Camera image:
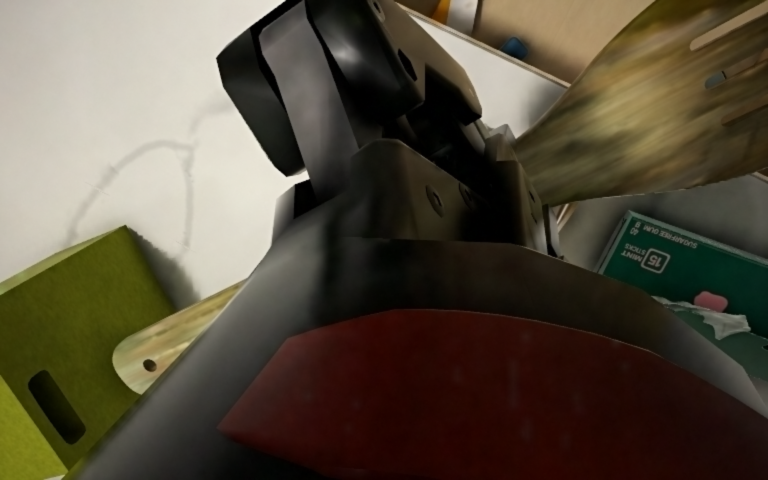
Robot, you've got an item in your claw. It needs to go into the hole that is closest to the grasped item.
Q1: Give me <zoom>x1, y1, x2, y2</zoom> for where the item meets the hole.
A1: <zoom>0, 230, 250, 480</zoom>
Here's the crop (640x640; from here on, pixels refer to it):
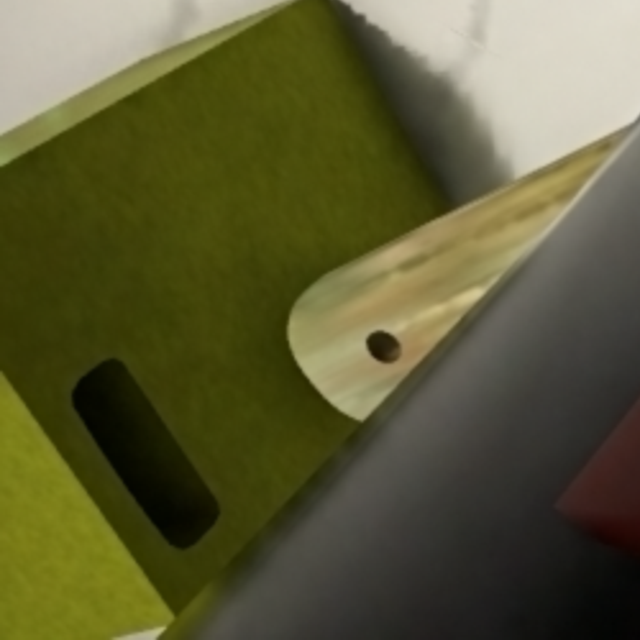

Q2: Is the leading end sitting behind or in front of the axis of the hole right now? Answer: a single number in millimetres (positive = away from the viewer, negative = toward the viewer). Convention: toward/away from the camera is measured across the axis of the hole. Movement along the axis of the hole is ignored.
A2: +21.0

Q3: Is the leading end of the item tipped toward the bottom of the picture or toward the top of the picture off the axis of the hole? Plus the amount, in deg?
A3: down, 8°

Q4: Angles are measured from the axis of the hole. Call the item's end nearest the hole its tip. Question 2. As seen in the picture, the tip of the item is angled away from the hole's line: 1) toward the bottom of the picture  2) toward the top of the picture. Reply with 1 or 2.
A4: 1

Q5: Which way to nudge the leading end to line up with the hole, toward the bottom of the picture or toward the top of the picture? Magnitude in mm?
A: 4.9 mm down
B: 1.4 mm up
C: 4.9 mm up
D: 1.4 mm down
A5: A

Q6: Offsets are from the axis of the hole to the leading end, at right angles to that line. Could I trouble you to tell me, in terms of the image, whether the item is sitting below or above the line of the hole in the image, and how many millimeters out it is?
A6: Above, 4.9 mm

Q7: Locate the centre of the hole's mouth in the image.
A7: (146, 456)

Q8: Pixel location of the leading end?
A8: (318, 374)

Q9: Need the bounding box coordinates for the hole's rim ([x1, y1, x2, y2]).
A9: [72, 361, 219, 547]

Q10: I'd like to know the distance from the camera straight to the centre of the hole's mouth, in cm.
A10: 26.7 cm

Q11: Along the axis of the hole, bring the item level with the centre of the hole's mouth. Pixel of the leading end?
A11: (248, 394)

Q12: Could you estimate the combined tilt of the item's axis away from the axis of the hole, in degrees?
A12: 8°
